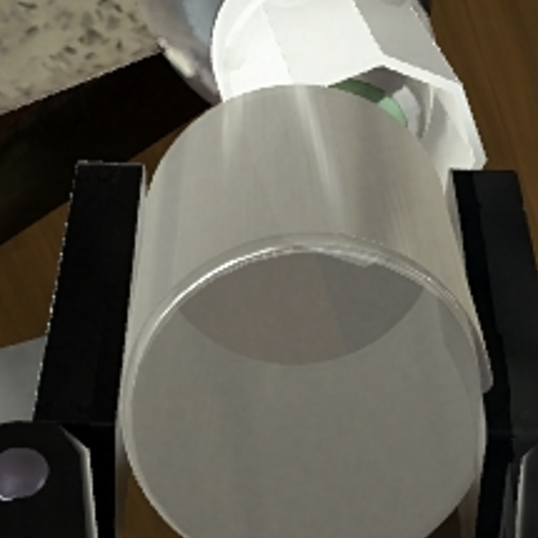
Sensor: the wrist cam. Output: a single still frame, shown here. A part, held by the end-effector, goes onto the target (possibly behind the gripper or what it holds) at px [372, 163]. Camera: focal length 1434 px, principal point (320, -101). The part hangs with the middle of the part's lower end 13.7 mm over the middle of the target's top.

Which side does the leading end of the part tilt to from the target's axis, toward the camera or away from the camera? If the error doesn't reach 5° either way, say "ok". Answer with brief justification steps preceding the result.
Leading end at (296, 230)
30 mm back along its center line: (303, 356)
If it were straight, that would be at (347, 391)
The difference has a component of 45.9 px toward the camera
At about 8.54 px/mm, that's 45.9 / 8.54 = 5.4 mm
Its back end leans asin(5.4 / 30) = 10° that way, so its leading end points away from the camera
Answer: Away

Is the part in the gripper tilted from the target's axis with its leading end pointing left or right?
Right
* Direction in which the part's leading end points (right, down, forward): [-0.04, -0.18, 0.98]
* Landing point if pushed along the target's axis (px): (278, 174)
